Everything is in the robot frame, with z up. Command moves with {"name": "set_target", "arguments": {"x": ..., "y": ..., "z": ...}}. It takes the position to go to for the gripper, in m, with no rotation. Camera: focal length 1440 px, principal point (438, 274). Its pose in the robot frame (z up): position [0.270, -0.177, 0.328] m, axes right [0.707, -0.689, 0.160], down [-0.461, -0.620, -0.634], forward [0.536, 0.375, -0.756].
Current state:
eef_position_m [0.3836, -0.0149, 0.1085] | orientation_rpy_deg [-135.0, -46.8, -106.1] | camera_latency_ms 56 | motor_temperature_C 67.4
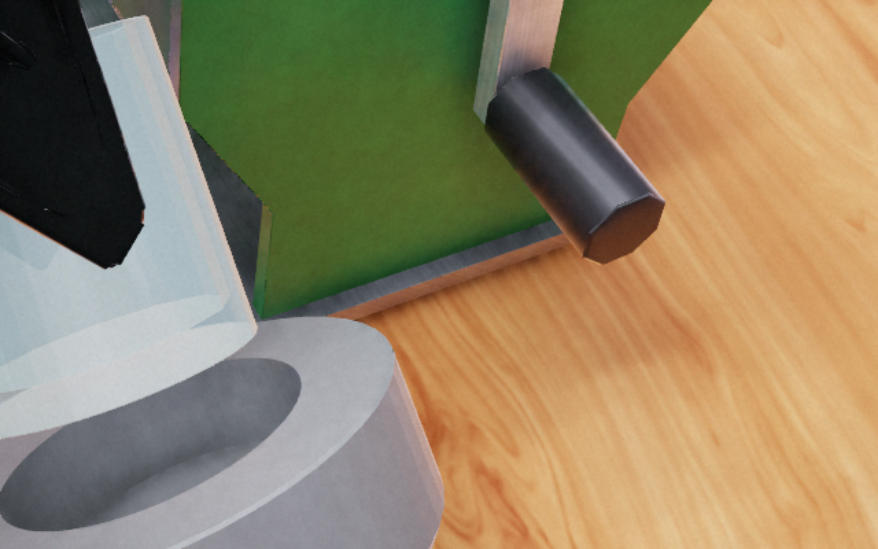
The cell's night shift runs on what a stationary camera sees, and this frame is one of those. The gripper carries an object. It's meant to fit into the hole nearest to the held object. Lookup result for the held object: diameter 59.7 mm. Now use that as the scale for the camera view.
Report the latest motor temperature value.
67.4 C

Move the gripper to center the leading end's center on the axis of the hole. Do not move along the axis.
{"name": "set_target", "arguments": {"x": 0.3827, "y": -0.0193, "z": 0.1122}}

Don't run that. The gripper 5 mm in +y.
{"name": "set_target", "arguments": {"x": 0.3836, "y": -0.0099, "z": 0.1085}}
